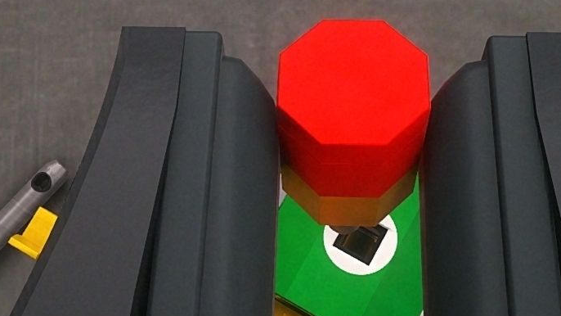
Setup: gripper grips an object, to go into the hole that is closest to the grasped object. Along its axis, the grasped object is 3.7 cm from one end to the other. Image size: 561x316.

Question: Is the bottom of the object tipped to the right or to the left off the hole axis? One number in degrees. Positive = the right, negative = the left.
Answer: -1
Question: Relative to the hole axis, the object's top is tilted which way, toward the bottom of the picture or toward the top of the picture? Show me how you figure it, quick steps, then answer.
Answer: Bottom at (343, 223)
30 mm back along its center line: (350, 113)
If it were straight, that would be at (347, 188)
The difference has a component of 78.1 px toward the top of the picture
At about 8.89 px/mm, that's 78.1 / 8.89 = 8.8 mm
Its top leans asin(8.8 / 30) = 17° that way, so its bottom points toward the bottom of the picture
Answer: up
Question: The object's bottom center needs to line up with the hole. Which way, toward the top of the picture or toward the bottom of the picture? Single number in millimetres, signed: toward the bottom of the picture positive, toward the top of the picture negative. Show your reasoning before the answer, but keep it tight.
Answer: Bottom at (343, 223), hole at (360, 237)
Gap along the axis ≈ 33.7 mm
Pushed straight in, it lands at (340, 247)
Its miss has a component of 9.7 px toward the bottom of the picture
Scale that way ≈ 5.69 px/mm
Offset = 9.7 / 5.69 = 1.7 mm
Answer: -1.7
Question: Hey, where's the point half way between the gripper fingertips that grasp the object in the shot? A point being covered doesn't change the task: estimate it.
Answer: (349, 81)
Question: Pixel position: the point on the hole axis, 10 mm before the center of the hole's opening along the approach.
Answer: (362, 230)
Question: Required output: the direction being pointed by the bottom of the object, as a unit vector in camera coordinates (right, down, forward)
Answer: [0.05, 0.52, 0.85]
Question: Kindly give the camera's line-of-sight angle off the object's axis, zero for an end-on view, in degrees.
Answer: 24°
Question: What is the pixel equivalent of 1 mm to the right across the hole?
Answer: 5.7
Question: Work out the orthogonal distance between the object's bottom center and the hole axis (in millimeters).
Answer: 3.9 mm
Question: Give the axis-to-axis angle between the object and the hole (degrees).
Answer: 17°
